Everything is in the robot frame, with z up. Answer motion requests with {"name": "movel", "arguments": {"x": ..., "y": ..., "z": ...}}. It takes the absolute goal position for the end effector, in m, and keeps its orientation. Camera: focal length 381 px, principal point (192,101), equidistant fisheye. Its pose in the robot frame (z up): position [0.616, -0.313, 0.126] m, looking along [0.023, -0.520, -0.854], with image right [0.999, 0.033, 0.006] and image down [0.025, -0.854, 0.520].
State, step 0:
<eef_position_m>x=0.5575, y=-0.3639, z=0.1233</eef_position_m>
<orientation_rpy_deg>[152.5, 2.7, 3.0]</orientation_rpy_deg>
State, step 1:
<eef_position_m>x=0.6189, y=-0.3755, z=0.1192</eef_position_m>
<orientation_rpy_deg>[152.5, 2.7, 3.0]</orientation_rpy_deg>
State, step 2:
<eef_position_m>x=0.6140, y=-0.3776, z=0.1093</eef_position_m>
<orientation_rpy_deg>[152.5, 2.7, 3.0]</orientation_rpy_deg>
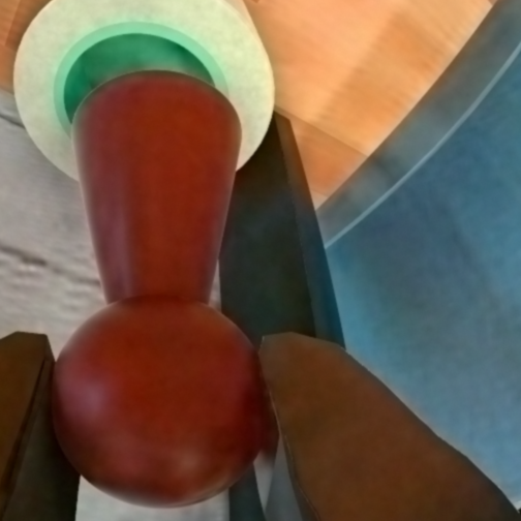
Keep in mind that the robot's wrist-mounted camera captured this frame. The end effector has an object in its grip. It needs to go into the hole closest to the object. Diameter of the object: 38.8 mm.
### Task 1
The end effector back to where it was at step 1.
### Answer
{"name": "movel", "arguments": {"x": 0.6189, "y": -0.3755, "z": 0.1192}}
